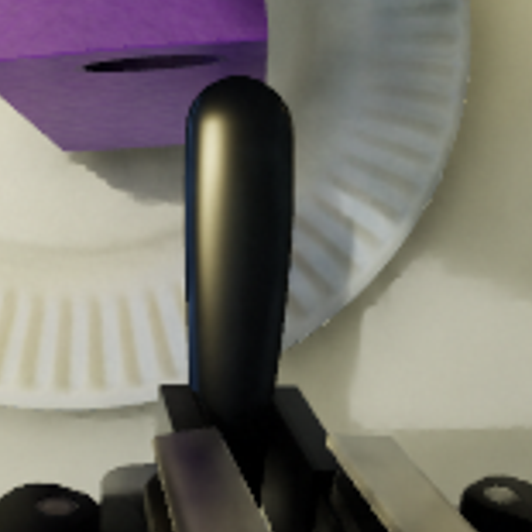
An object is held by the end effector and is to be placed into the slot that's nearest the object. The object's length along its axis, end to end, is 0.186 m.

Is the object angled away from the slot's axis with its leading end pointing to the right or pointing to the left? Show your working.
Leading end at (238, 76)
50 mm back along its center line: (234, 346)
If it were straight, that would be at (253, 346)
The difference has a component of 18.4 px to the left
At about 5.49 px/mm, that's 18.4 / 5.49 = 3.4 mm
Its tail end leans asin(3.4 / 50) = 4° that way, so its leading end points to the right
=> right
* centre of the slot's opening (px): (150, 63)
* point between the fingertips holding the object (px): (223, 434)
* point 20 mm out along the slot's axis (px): (156, 169)
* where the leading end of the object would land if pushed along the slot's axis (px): (237, 63)
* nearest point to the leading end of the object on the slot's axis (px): (151, 76)
